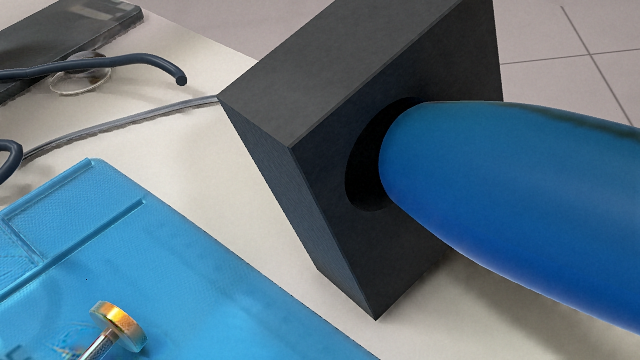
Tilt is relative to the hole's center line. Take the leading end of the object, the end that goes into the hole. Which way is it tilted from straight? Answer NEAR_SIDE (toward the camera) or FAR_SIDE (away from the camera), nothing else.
FAR_SIDE

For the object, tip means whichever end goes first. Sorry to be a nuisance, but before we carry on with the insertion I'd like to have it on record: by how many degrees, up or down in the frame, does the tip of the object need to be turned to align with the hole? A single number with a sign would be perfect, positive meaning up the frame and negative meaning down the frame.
+8.4°

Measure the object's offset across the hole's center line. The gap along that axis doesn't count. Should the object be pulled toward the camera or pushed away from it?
pulled

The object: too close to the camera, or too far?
Too far

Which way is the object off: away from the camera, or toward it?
away

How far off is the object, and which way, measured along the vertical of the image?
4 mm toward the top
